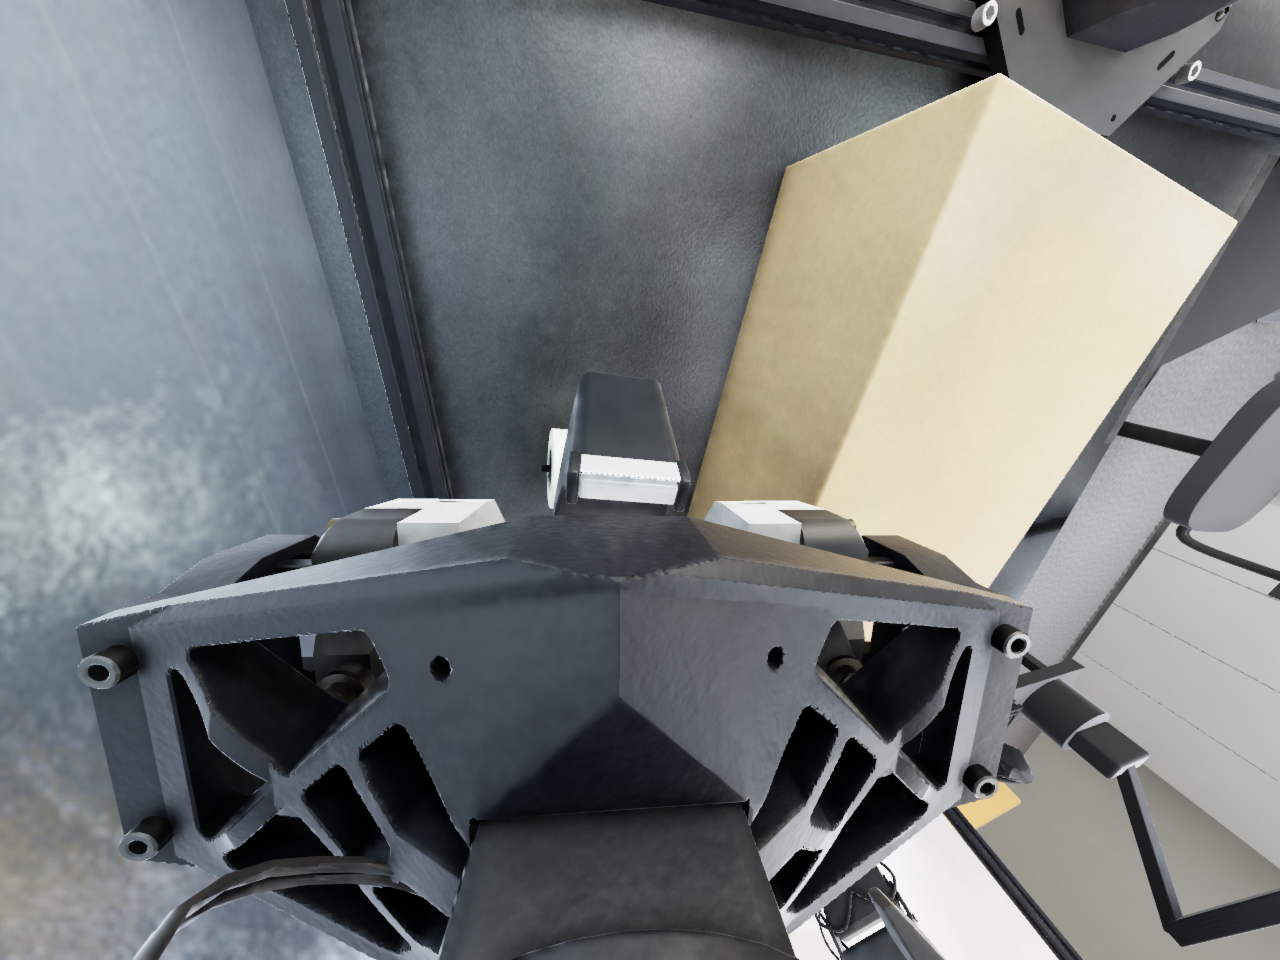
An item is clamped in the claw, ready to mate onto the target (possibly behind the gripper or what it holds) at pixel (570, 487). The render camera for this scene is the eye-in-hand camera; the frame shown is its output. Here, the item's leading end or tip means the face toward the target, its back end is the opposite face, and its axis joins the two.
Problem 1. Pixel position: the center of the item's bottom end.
(602, 519)
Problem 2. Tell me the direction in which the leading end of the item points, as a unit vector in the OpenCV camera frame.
[-0.08, -0.60, 0.80]
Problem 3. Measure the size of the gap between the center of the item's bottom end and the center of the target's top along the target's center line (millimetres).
38.1 mm
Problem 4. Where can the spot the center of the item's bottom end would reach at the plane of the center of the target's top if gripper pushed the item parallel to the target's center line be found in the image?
(590, 485)
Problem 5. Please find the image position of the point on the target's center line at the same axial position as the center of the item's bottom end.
(578, 521)
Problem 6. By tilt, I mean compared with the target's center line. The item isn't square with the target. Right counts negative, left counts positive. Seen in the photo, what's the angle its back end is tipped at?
12.4°
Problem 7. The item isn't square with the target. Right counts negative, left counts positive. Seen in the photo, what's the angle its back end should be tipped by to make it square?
-12.4°
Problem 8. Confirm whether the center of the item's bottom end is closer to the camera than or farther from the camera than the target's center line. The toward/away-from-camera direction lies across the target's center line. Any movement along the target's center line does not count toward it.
farther
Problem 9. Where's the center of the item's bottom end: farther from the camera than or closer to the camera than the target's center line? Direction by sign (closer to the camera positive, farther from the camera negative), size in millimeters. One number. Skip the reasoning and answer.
-3.0
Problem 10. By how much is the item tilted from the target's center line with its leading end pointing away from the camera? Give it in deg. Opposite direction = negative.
-8.2
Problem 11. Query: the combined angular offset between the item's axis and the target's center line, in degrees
14.8°
